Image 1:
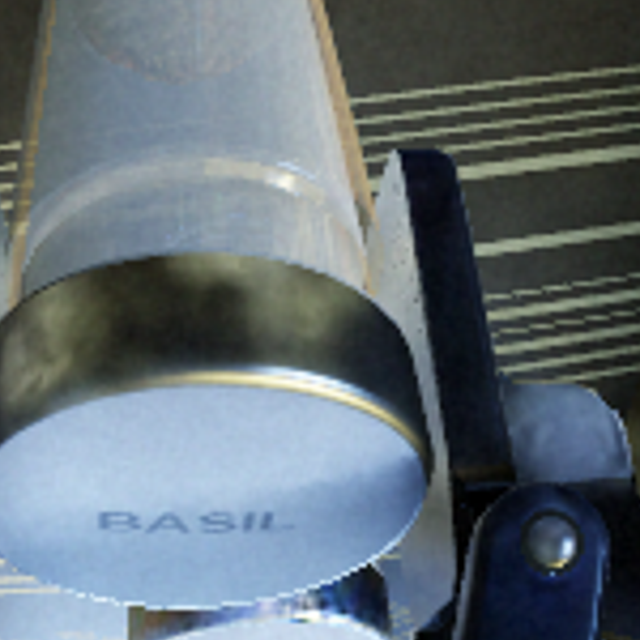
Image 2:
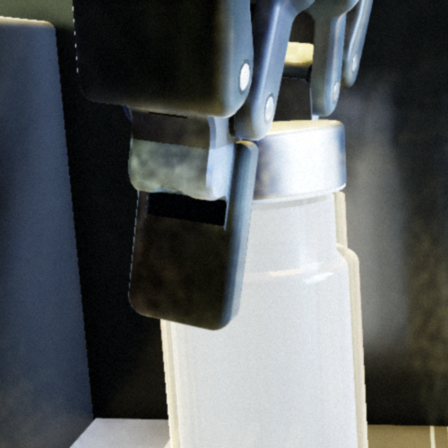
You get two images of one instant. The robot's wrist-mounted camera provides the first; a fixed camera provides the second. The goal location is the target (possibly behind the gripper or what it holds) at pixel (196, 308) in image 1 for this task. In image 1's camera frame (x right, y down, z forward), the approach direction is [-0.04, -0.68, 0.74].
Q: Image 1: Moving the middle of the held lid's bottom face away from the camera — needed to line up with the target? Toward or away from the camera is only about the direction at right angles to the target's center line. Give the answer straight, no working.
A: Yes
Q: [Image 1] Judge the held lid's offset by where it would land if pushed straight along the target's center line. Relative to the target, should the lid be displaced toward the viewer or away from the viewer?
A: Away from the viewer
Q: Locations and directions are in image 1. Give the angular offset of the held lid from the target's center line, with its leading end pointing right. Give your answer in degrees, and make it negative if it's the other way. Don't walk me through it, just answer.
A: 0
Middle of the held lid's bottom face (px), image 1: (193, 398)
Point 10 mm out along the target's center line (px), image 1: (199, 380)
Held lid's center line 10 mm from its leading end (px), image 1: (197, 484)
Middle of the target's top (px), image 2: (254, 254)
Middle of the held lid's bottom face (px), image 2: (240, 192)
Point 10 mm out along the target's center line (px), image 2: (251, 209)
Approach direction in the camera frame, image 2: [0.10, 0.98, 0.17]
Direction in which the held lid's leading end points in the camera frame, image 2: [0.09, 0.98, 0.17]
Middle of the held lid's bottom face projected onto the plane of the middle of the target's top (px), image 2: (244, 255)
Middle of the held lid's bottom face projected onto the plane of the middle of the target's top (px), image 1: (189, 295)
